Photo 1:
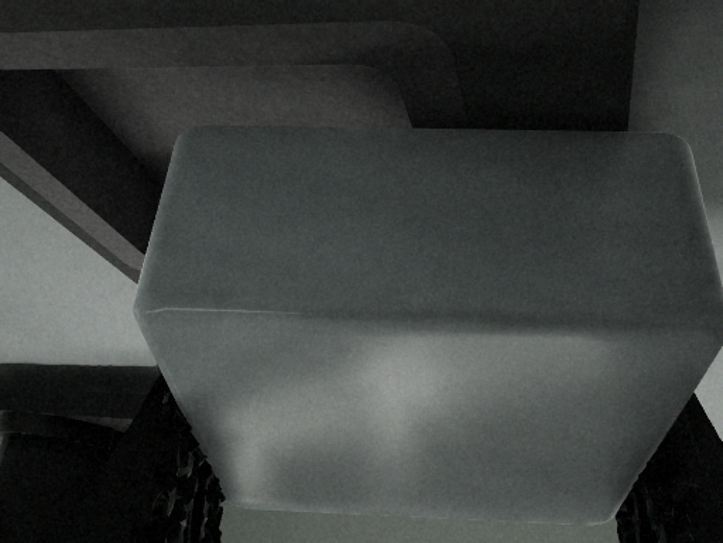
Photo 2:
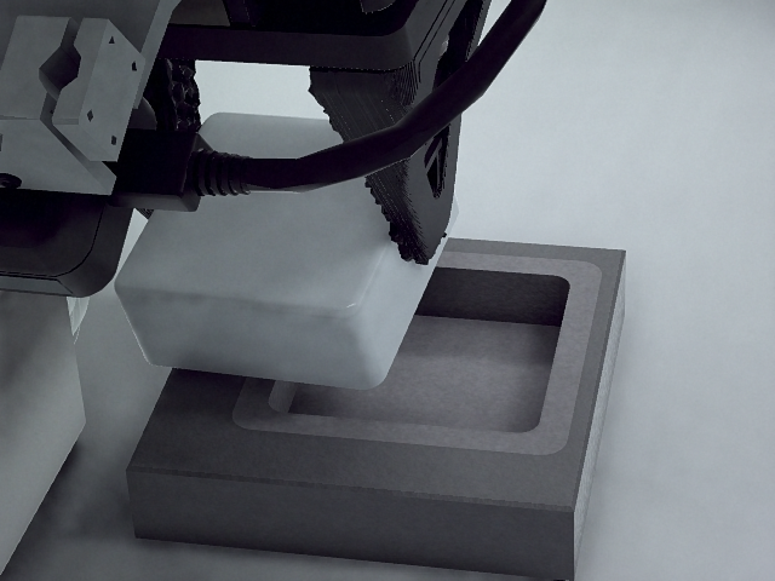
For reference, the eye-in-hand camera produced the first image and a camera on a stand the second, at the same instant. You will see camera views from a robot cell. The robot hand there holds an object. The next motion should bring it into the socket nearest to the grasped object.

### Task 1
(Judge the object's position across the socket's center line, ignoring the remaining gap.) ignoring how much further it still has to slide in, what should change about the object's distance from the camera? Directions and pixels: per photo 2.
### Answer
make it closer
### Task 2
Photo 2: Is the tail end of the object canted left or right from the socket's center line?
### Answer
Left
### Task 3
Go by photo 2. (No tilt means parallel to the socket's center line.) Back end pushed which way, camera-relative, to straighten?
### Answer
Away from the camera.
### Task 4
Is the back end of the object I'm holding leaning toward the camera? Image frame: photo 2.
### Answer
Yes.
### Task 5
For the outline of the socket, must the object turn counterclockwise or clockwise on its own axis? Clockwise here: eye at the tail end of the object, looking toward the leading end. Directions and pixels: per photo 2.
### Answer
Counterclockwise
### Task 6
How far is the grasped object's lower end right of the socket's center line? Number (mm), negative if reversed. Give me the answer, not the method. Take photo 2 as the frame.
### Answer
-26.4
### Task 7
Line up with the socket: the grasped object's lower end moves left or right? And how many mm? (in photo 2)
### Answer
Right, 26.4 mm
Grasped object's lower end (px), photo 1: (423, 278)
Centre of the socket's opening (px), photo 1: (237, 191)
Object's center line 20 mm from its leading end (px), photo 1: (420, 408)
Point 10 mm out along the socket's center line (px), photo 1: (222, 252)
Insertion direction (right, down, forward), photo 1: [0.16, -0.92, 0.36]
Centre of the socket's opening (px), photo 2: (423, 341)
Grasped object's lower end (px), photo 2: (304, 281)
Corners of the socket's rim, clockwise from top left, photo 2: (323, 258), (572, 276), (536, 434), (263, 410)
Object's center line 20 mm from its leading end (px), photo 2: (281, 219)
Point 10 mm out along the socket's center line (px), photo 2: (422, 305)
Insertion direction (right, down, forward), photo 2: [0.04, 0.82, 0.57]
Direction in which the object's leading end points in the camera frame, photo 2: [0.23, 0.69, 0.69]
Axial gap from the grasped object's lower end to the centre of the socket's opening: 9.9 mm
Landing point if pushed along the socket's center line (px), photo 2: (306, 316)
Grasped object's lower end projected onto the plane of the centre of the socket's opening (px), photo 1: (432, 215)
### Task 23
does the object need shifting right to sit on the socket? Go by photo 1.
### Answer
no
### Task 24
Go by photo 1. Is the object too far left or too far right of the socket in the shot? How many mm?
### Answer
Right, 28.8 mm
